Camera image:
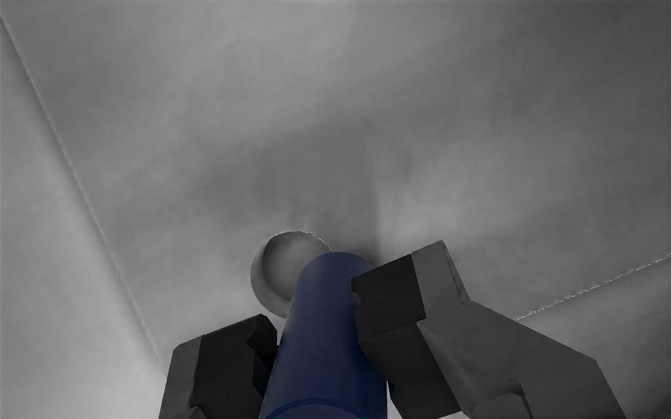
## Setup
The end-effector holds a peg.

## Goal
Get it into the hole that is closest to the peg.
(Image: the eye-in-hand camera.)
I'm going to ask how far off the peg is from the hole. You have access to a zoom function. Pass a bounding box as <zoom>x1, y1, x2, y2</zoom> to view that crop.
<zoom>220, 129, 510, 419</zoom>
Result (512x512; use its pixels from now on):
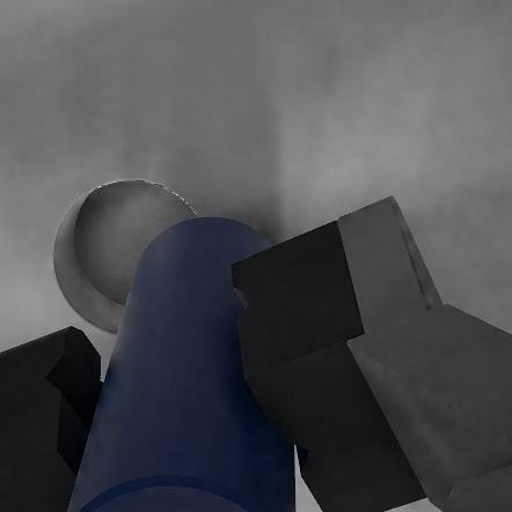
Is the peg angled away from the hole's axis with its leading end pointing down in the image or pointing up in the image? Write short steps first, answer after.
Leading end at [211, 288]
30 mm back along its center line: [192, 439]
If it were straight, that would be at [195, 360]
The difference has a component of 81.4 px down in the image
At about 12.27 px/mm, that's 81.4 / 12.27 = 6.6 mm
Its rear end leans asin(6.6 / 30) = 13° that way, so its leading end points up in the image
Answer: Up
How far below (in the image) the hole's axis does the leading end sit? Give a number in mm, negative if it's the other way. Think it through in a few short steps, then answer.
Leading end at [211, 288], hole at [131, 258]
Gap along the axis ≈ 5.5 mm
Pushed straight in, it lands at [214, 279]
Its miss has a component of 20.1 px down in the image
Scale that way ≈ 9.17 px/mm
Offset = 20.1 / 9.17 = 2.2 mm
Answer: 2.2
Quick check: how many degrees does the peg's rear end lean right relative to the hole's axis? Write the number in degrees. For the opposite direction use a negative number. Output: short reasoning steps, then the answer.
Leading end at [211, 288]
30 mm back along its center line: [192, 439]
If it were straight, that would be at [195, 360]
The difference has a component of 3.3 px left
At about 12.5 px/mm, that's 3.3 / 12.5 = 0.3 mm
Its rear end leans asin(0.3 / 30) = 1° that way, so its leading end points right
Answer: -1
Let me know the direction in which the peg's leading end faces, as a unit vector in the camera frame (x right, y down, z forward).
[0.06, -0.29, 0.95]
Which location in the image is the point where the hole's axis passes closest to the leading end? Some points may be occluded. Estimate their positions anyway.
[125, 267]
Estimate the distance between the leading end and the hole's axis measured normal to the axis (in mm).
9.2 mm
